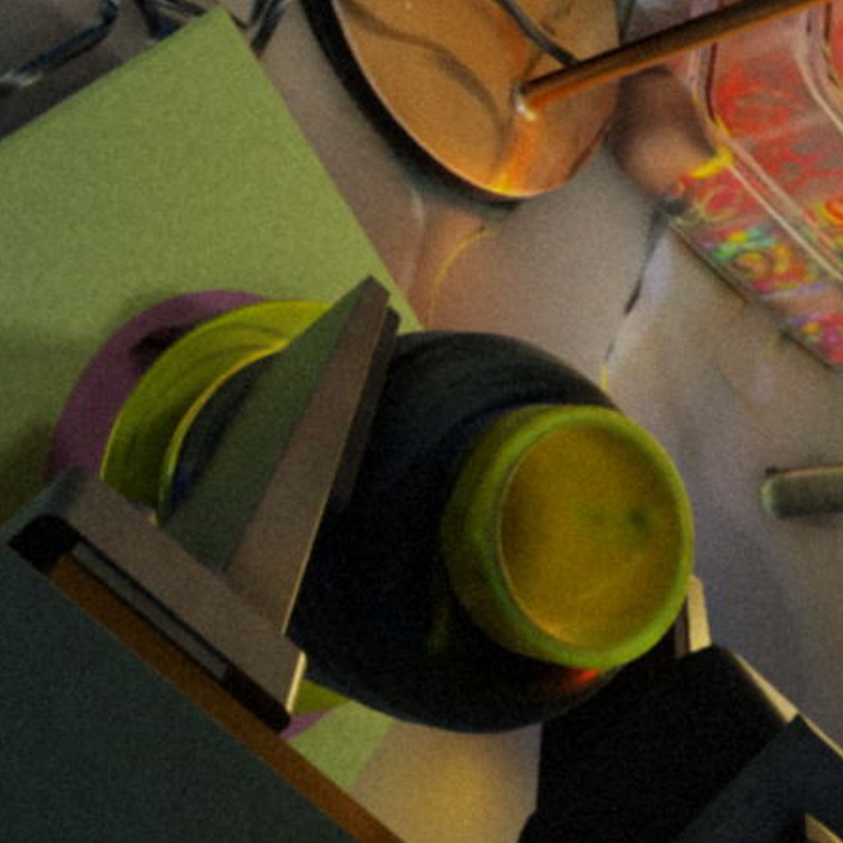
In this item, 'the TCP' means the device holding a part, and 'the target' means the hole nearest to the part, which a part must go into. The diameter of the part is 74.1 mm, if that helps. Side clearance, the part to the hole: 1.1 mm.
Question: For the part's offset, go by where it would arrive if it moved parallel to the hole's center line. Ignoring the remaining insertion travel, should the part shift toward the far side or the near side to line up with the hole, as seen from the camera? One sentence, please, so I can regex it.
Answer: It should shift toward the near side.
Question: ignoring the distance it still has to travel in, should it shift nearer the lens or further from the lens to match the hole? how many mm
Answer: nearer the lens, 3 mm
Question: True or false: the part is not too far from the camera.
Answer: False
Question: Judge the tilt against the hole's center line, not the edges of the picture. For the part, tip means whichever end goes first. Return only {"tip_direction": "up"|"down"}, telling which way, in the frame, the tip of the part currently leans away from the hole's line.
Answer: {"tip_direction": "up"}
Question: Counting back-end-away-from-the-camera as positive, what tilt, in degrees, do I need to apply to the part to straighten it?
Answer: 19 degrees
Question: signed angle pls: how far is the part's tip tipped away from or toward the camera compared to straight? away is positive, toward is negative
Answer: +19°
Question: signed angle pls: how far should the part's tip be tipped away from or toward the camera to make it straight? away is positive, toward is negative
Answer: -19°
